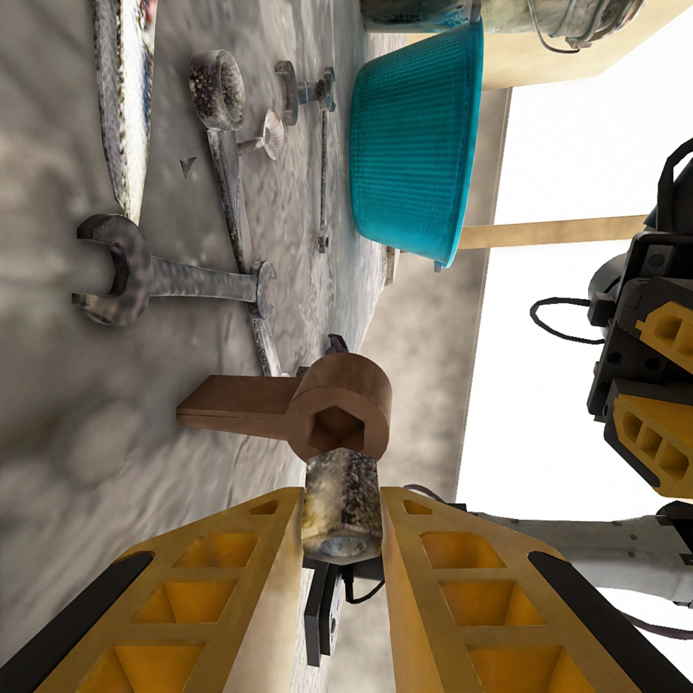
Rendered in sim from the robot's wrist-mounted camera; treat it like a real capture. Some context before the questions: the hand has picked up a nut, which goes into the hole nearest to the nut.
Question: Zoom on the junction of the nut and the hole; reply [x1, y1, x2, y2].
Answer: [220, 340, 520, 640]
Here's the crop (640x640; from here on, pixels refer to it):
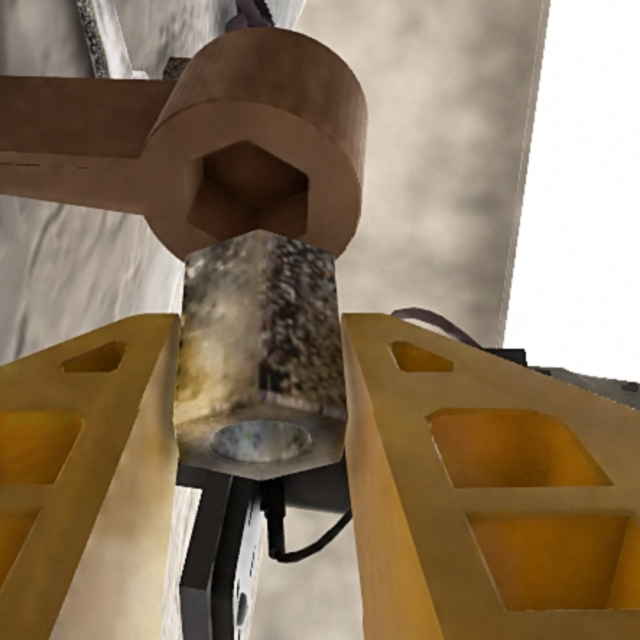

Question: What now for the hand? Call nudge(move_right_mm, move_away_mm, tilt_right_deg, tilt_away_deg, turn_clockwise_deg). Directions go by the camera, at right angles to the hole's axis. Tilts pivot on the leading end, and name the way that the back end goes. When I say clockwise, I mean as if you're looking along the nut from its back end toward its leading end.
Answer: nudge(-4.5, 5.2, -12, -13, 0)

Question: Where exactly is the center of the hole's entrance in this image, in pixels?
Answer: (245, 199)

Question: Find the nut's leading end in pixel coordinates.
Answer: (260, 278)

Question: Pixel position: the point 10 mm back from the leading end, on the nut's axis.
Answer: (260, 359)

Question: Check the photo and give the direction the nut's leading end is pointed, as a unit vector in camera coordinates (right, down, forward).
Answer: [-0.01, -0.63, 0.77]

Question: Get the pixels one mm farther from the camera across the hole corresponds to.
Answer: 5.5

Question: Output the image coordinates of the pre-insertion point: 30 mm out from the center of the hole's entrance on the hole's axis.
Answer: (197, 363)

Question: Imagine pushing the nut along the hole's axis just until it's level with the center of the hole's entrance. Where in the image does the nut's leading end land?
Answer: (283, 179)

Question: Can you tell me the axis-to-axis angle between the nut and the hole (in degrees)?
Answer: 18
